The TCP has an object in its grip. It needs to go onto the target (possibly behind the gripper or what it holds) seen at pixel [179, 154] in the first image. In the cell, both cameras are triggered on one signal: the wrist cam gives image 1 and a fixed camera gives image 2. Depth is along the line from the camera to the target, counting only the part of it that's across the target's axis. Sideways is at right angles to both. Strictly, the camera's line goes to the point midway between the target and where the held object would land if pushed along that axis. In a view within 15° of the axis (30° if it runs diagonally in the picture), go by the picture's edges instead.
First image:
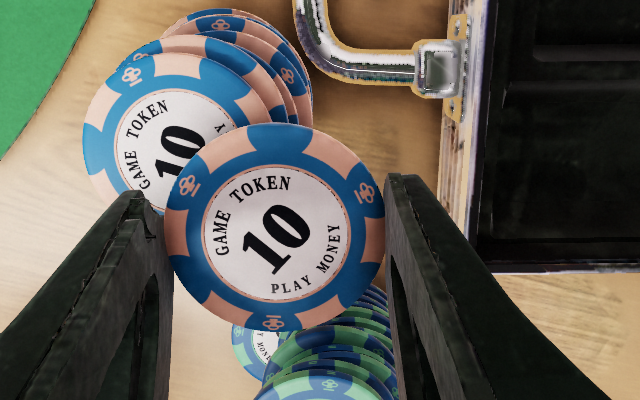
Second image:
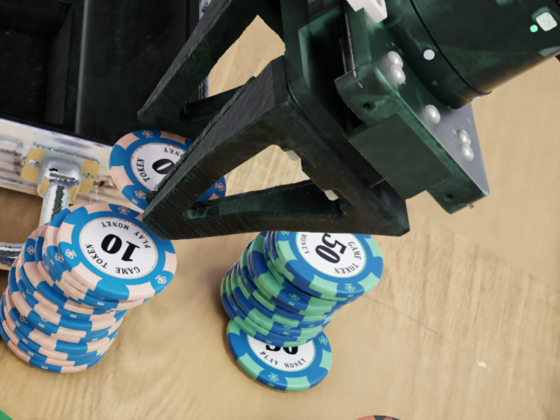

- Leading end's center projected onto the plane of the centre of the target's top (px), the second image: (151, 209)
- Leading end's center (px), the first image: (277, 229)
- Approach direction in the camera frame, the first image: [-0.01, -0.32, 0.95]
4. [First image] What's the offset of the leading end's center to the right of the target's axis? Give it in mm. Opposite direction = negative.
23.1
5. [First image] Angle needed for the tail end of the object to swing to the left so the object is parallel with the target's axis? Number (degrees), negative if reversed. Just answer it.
1
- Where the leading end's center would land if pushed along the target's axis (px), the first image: (282, 202)
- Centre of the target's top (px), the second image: (119, 247)
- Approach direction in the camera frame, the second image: [-0.36, 0.67, 0.65]
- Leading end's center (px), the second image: (166, 178)
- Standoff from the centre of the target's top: 15.3 mm
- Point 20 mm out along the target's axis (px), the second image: (138, 205)
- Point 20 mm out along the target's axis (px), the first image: (150, 183)
